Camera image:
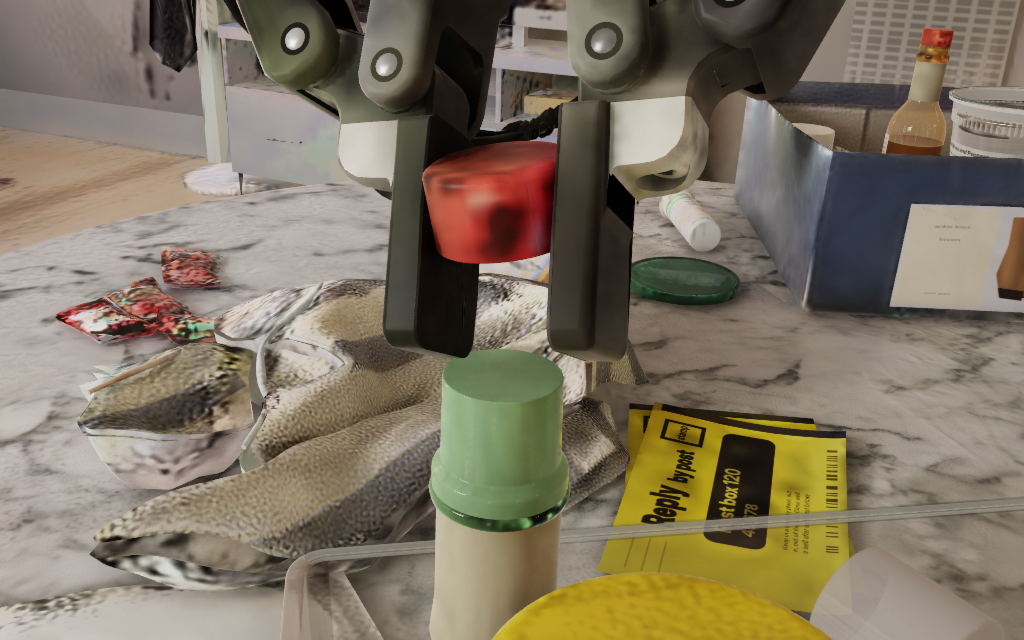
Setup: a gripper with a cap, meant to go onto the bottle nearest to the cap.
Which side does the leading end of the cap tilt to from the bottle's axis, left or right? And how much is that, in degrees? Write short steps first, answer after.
Leading end at [509, 237]
10 mm back along its center line: [501, 178]
If it were straight, that would be at [511, 177]
The difference has a component of 10.2 px left
At about 6.32 px/mm, that's 10.2 / 6.32 = 1.6 mm
Its back end leans asin(1.6 / 10) = 9° that way, so its leading end points right
=> right, 9°

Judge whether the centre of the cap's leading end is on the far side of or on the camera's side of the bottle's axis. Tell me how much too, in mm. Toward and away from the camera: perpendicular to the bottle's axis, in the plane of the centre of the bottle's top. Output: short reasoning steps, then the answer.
Leading end at [509, 237], bottle at [503, 373]
Gap along the axis ≈ 26.8 mm
Pushed straight on, it lands at [504, 384]
Its miss has a component of 10.4 px towards the camera
Scale that way ≈ 2.59 px/mm
Offset = 10.4 / 2.59 = 4.0 mm
=> camera's side, 4.0 mm

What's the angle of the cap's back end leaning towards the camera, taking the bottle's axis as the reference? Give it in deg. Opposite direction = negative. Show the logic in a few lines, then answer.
Leading end at [509, 237]
10 mm back along its center line: [501, 178]
If it were straight, that would be at [511, 177]
The difference has a component of 0.2 px towards the camera
At about 1.64 px/mm, that's 0.2 / 1.64 = 0.1 mm
Its back end leans asin(0.1 / 10) = 1° that way, so its leading end points away from the camera
=> 1
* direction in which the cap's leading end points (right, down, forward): [0.13, 0.91, 0.40]
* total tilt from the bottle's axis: 9°
